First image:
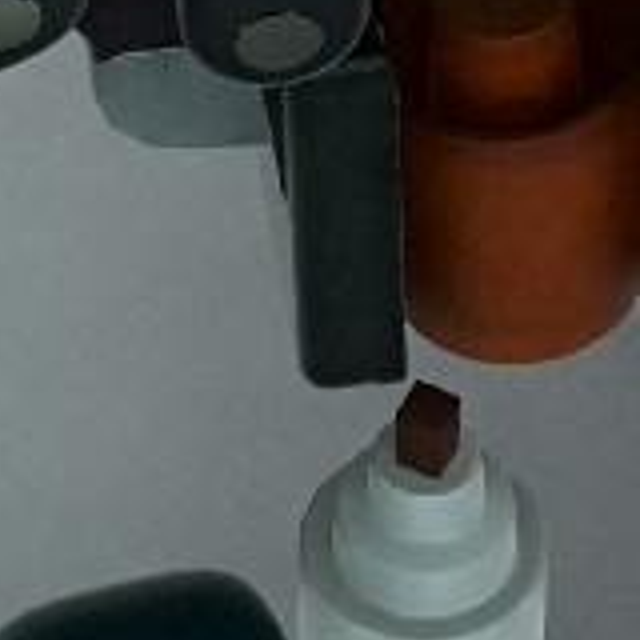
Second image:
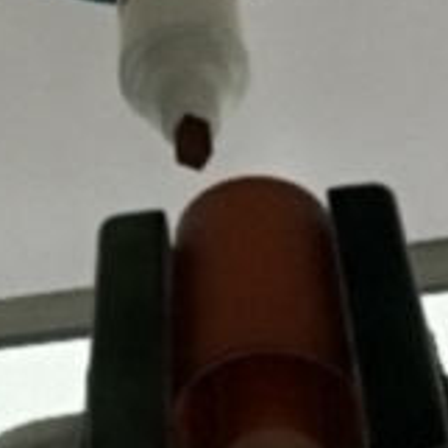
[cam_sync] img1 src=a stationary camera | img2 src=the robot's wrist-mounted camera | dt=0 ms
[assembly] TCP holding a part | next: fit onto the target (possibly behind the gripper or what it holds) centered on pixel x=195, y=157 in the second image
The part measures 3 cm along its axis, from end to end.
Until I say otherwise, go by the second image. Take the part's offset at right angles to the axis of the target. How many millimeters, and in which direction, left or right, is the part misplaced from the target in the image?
6 mm, right

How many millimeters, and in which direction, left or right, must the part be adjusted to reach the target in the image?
6 mm, left

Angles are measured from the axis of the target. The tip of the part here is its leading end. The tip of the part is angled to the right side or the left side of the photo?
It is angled to the right side.

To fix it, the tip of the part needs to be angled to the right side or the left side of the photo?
It needs to be angled to the left side.
